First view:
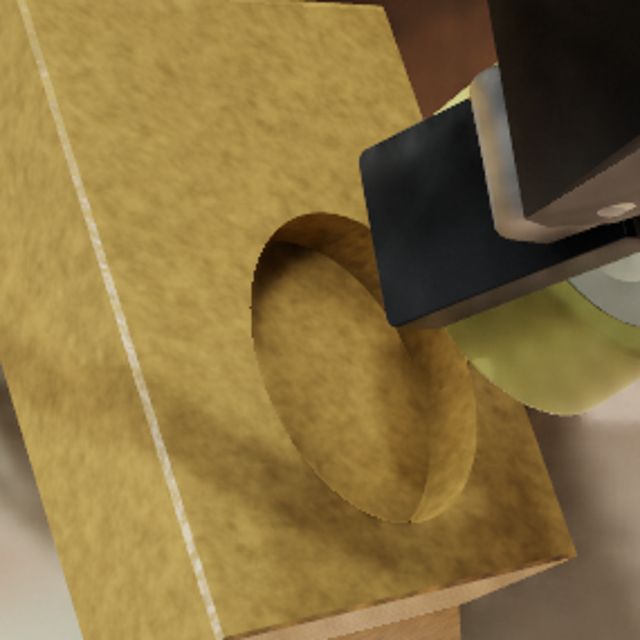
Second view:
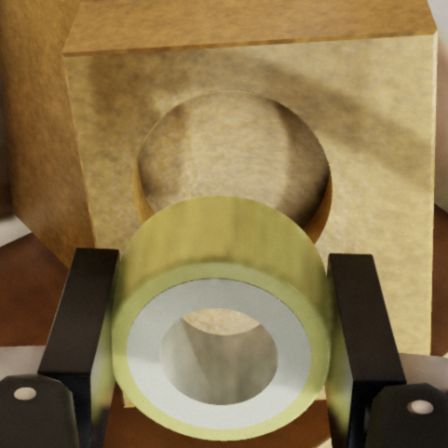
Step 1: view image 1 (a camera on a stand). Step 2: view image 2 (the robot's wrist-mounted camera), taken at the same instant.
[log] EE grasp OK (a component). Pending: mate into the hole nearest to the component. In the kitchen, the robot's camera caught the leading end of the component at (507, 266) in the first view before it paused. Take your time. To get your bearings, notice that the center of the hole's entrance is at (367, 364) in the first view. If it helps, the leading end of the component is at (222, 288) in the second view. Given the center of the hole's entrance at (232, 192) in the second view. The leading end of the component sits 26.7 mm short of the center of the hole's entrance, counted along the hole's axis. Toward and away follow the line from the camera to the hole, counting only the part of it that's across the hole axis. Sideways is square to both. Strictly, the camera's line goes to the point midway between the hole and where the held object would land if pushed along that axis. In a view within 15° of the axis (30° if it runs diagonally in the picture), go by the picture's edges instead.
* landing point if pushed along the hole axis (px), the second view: (227, 204)

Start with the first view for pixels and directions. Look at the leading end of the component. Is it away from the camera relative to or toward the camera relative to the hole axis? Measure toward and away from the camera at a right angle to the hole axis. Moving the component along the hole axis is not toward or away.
away

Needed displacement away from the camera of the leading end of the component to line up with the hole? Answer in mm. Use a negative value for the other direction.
-1.8
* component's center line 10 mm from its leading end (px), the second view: (221, 330)
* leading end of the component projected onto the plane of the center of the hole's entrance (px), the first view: (367, 345)
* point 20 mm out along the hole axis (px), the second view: (229, 253)
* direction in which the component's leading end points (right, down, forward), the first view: [-0.61, 0.45, 0.65]
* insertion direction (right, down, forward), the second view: [0.03, -0.51, 0.86]
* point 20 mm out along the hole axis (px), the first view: (471, 306)

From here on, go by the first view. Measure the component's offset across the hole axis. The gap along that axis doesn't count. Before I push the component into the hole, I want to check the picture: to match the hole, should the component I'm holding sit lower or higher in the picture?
lower

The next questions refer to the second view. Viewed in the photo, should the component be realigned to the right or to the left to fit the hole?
Right

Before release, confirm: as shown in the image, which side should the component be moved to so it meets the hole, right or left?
Right
